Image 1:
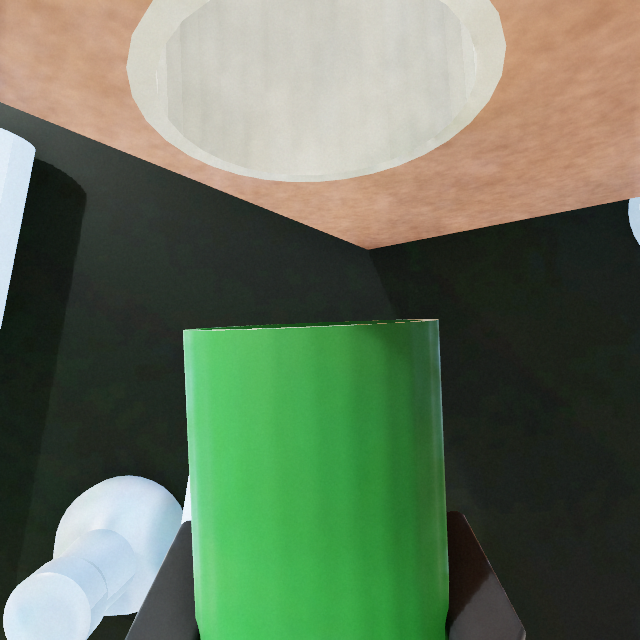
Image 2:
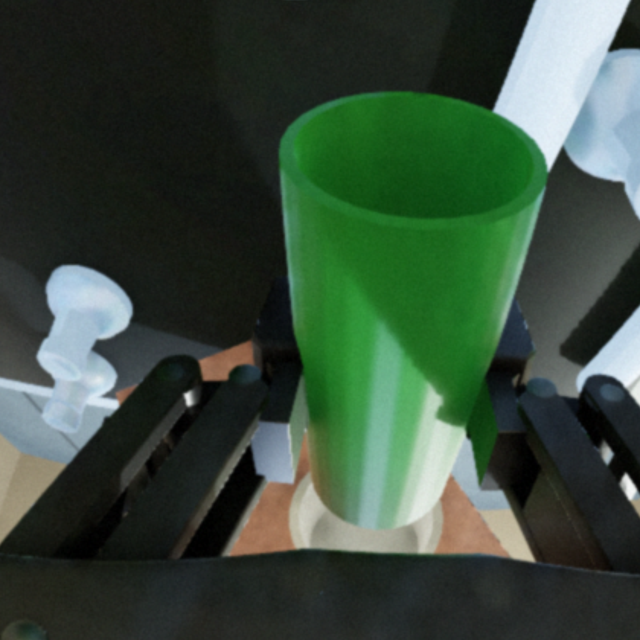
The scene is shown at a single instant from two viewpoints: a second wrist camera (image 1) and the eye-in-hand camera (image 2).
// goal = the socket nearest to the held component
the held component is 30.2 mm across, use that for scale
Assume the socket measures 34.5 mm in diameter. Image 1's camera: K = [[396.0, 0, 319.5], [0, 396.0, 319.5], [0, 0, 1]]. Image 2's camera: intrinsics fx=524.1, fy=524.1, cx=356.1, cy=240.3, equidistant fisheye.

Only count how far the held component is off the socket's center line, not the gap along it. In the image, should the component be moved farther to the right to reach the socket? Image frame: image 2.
No
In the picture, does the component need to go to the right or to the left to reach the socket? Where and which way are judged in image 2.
It needs to go to the left.
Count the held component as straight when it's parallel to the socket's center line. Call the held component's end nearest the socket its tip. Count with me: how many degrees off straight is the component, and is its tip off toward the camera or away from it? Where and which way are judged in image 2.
4 degrees, toward the camera.
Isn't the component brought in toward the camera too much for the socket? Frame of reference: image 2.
No
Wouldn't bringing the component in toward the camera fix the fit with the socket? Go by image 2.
Yes
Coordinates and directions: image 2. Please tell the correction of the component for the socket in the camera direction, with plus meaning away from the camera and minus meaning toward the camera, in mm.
-5 mm
